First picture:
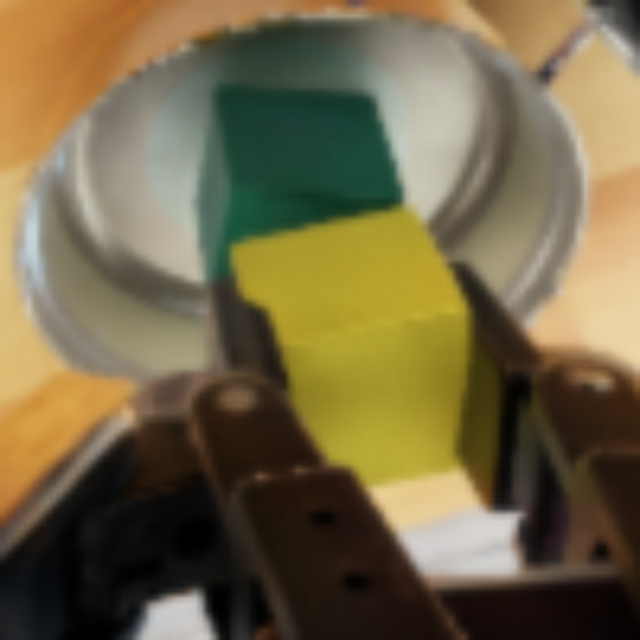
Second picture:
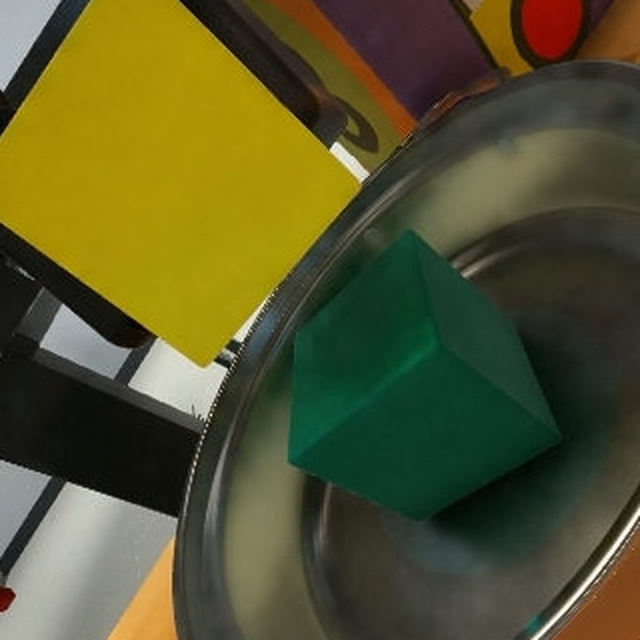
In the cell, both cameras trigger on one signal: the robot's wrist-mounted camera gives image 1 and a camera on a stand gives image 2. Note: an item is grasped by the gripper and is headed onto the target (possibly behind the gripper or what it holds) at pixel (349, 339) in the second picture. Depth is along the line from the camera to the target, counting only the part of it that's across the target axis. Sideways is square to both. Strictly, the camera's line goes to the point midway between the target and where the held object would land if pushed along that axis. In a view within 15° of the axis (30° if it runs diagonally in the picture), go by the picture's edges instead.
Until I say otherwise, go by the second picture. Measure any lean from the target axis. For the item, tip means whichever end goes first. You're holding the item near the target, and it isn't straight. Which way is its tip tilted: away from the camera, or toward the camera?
toward
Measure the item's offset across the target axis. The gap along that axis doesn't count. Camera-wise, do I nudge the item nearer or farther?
nearer
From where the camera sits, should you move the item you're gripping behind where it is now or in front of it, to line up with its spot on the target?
In front
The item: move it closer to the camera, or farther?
Closer
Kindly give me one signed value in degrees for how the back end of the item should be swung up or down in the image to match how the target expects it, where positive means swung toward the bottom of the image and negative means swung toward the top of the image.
+6°
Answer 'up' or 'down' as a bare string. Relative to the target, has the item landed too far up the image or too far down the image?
up
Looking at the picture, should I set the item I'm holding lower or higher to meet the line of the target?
lower
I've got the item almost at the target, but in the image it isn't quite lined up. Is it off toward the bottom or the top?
top
